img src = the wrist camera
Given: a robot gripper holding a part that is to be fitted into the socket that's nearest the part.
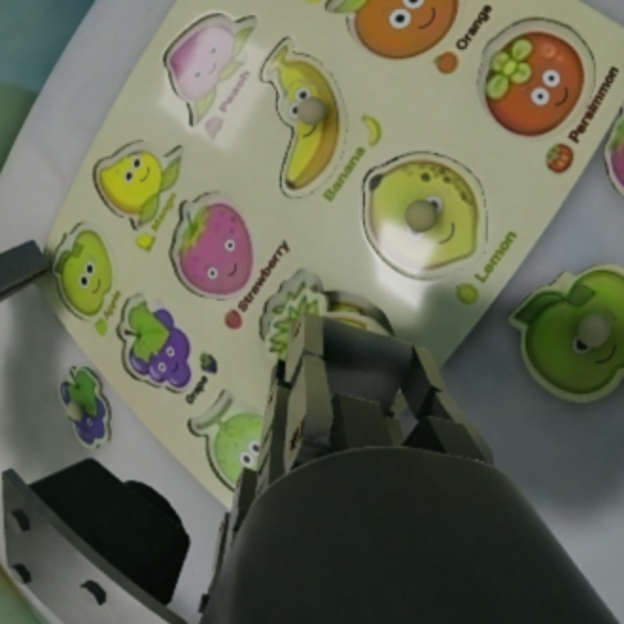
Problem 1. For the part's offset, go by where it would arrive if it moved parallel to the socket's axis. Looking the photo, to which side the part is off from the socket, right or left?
Right
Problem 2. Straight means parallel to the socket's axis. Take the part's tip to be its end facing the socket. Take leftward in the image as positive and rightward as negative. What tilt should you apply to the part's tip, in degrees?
5°
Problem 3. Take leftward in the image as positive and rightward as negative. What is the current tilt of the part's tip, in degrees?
-5°
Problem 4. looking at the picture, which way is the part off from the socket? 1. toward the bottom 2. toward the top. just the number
1
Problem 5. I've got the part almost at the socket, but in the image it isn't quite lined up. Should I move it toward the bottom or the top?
top
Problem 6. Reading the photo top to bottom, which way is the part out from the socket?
Toward the bottom
